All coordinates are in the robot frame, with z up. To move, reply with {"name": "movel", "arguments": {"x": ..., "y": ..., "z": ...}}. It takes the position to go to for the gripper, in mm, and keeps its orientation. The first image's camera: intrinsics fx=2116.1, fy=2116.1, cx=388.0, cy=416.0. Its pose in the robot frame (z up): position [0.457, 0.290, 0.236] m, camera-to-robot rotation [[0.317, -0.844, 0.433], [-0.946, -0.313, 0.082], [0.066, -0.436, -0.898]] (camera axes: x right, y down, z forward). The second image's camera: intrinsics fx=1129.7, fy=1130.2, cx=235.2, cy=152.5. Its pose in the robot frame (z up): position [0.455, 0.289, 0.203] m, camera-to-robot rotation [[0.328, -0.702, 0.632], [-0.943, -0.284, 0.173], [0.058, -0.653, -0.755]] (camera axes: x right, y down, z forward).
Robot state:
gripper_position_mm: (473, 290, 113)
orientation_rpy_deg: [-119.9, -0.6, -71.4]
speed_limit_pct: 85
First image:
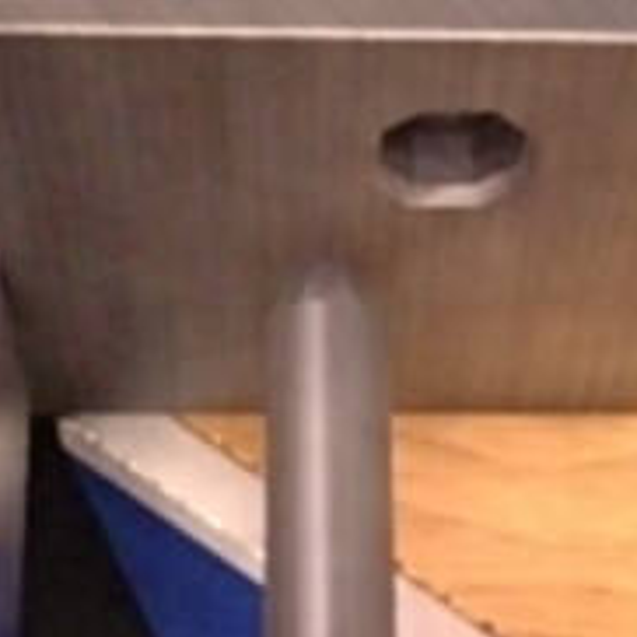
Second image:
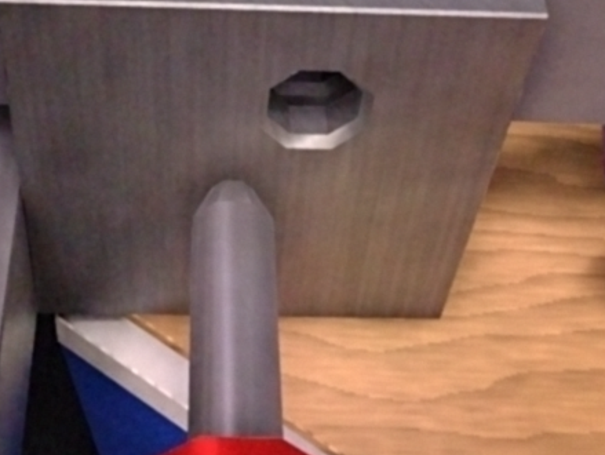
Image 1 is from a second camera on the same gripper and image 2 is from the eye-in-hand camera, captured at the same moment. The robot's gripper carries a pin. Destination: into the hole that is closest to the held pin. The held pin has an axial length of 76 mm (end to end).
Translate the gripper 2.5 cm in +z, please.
{"name": "movel", "arguments": {"x": 473, "y": 290, "z": 138}}

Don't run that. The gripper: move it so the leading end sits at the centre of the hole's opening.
{"name": "movel", "arguments": {"x": 478, "y": 284, "z": 123}}
